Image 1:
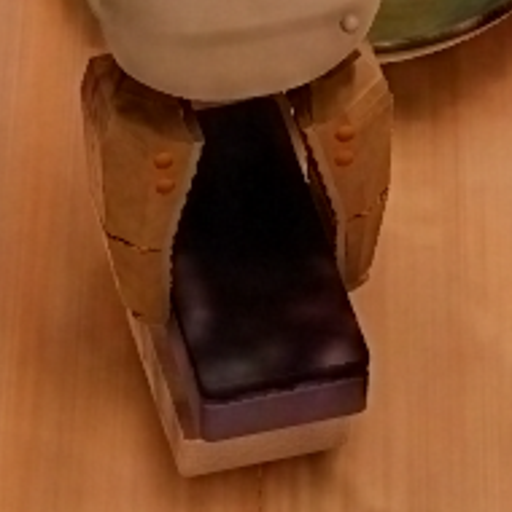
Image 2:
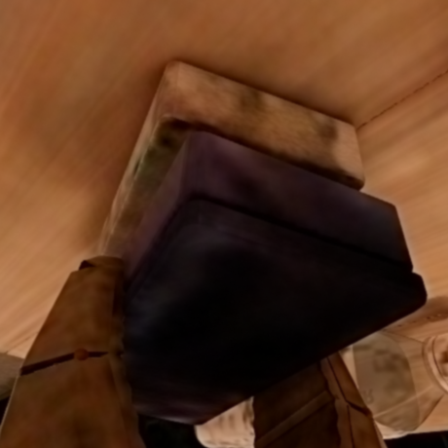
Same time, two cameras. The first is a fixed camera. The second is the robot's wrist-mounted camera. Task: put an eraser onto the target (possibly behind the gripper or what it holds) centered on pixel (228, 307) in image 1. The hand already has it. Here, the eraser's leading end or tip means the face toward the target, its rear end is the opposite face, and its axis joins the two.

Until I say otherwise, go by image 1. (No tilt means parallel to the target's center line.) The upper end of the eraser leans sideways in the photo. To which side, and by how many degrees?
Left, 3°
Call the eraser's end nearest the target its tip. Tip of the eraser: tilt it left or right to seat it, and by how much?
Left by 3°
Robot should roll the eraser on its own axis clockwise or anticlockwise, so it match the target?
anticlockwise
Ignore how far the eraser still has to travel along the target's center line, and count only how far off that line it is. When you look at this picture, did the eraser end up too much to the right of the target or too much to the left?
right
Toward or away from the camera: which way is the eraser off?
Toward the camera
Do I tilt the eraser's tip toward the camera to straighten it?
No.
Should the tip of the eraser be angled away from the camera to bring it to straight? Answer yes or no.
yes
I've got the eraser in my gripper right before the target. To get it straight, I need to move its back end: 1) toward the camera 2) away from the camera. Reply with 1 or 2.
1
